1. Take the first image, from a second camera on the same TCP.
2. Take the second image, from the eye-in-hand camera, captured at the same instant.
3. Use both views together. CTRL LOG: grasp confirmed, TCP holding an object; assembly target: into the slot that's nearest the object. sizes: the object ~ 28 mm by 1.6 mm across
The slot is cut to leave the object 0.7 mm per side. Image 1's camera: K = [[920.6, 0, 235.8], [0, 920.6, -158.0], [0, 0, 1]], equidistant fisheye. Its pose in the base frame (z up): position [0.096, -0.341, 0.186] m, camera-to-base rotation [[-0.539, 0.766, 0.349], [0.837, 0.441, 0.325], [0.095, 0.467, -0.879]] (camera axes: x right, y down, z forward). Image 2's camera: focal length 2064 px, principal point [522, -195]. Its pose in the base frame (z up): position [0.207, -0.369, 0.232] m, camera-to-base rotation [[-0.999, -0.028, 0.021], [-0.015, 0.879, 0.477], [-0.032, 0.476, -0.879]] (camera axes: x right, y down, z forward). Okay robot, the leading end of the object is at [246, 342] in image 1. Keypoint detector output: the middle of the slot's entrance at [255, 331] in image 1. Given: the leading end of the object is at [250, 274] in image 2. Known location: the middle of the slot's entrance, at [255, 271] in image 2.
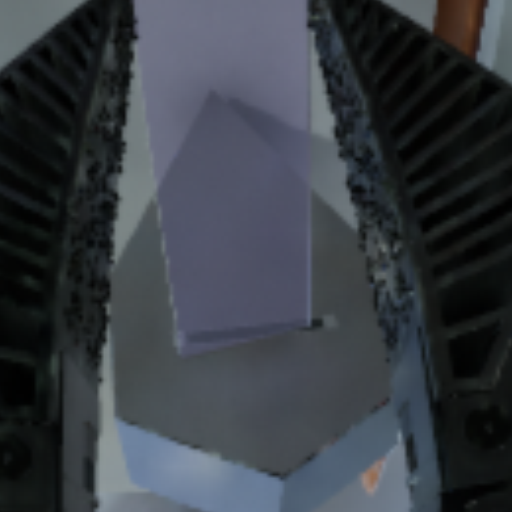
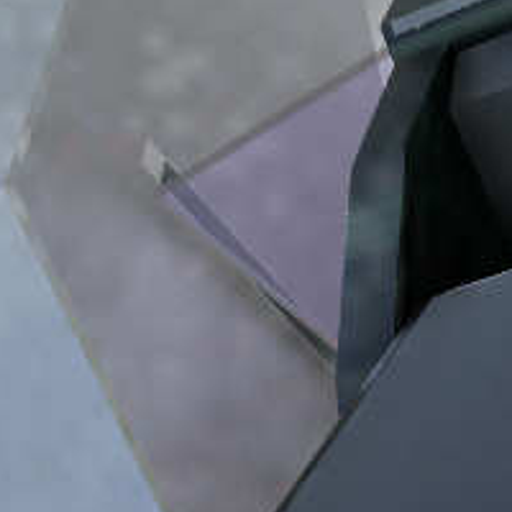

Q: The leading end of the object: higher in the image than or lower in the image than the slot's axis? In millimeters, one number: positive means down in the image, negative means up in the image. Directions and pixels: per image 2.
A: 0.1

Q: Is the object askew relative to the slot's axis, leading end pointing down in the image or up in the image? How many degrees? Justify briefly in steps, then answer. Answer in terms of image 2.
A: Leading end at [250, 274]
10 mm back along its center line: [336, 222]
If it were straight, that would be at [338, 232]
The difference has a component of 9.4 px up in the image
At about 10.9 px/mm, that's 9.4 / 10.9 = 0.9 mm
Its back end leans asin(0.9 / 10) = 5° that way, so its leading end points down in the image
Answer: 5 deg down

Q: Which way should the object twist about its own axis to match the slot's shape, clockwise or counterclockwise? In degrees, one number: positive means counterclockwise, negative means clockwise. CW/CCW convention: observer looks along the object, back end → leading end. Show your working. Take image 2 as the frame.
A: Across its leading end, its midline runs from [155, 194] to [339, 348]
Matched to the slot, that would run from [156, 178] to [340, 364]
So it's rolled about 9° counterclockwise
Answer: -9

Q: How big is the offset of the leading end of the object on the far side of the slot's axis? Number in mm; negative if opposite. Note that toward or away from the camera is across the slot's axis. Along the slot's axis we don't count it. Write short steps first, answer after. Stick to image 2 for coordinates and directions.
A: Image 2: leading end at [250, 274], slot at [255, 271]
Image 1: leading end at [246, 342], slot at [255, 331]
Let g be the gap along the axis, d the offset away from image 2's camera, and s the offset downward in image 2
s ≈ 0.1 mm
In image 2 it looks -0.5 mm out along the axis: 0.88 g + 0.47 d = -0.5
In image 1 it looks -2.4 mm out along the axis: 0.52 g + 0.77 d - 0.36 s = -2.4
Solving: g = 1.7 mm, d = -4.2 mm
Answer: -4.2

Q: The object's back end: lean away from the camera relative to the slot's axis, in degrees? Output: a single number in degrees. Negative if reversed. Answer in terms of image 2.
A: 4

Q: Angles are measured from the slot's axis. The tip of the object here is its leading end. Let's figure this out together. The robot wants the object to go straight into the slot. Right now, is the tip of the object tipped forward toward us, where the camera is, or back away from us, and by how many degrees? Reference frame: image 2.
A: Forward toward us, 4 degrees.

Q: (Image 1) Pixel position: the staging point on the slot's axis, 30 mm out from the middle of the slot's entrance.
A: [257, 251]

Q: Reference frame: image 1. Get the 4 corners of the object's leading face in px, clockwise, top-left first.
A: [180, 355], [308, 322], [311, 327], [182, 361]

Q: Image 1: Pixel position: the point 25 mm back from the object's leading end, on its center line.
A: [240, 267]

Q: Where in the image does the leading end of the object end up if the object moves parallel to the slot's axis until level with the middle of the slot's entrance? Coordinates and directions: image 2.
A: [235, 281]

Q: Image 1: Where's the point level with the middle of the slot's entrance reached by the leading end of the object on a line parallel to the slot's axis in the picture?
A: [246, 346]

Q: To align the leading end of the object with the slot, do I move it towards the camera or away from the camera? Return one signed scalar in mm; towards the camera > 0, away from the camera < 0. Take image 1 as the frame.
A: -3.9

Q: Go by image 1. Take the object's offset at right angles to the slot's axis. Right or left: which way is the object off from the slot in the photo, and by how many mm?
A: Left, 1.8 mm

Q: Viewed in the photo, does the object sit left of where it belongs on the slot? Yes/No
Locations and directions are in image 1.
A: Yes

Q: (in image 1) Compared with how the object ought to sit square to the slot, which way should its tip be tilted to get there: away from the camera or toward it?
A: Away from the camera

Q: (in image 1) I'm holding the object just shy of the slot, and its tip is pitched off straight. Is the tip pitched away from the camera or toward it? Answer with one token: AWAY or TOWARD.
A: TOWARD

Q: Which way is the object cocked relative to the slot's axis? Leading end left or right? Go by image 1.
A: Right

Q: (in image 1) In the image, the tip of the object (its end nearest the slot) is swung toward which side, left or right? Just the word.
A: right
